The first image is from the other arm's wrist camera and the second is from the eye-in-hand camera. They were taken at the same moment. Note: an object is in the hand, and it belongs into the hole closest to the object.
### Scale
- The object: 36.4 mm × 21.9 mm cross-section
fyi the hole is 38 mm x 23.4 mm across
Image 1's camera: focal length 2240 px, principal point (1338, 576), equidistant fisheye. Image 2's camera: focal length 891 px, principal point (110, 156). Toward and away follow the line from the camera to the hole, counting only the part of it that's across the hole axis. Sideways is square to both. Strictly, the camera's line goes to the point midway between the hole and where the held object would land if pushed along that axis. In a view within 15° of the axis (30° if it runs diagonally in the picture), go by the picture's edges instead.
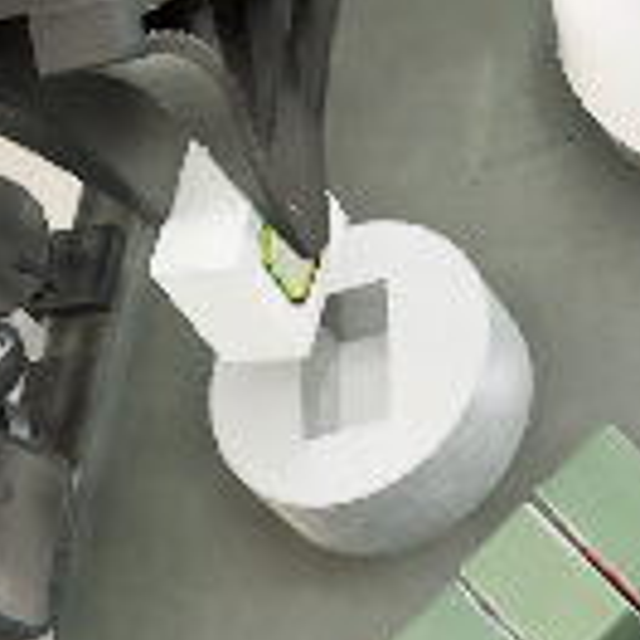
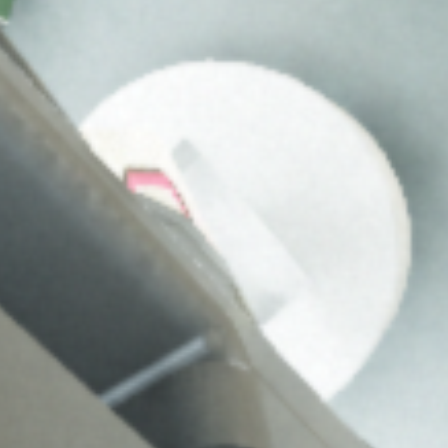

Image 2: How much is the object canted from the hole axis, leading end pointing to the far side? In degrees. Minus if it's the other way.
+1

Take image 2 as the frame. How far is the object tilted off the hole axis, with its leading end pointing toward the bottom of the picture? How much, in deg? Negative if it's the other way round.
-4

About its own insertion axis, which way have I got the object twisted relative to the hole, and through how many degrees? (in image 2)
Clockwise, through 14 degrees.
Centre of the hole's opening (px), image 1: (344, 358)
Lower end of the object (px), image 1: (286, 290)
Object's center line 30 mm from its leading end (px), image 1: (227, 212)
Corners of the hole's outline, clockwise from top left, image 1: (300, 301), (388, 276), (391, 417), (301, 442)
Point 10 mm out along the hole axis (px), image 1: (326, 338)
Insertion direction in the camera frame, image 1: [0.05, 0.38, 0.92]
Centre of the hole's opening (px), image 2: (205, 245)
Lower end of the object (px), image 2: (154, 257)
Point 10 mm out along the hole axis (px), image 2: (190, 248)
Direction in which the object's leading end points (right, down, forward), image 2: [0.35, -0.01, 0.94]
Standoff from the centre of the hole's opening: 31 mm
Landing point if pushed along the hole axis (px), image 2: (206, 248)
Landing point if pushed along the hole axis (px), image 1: (345, 356)
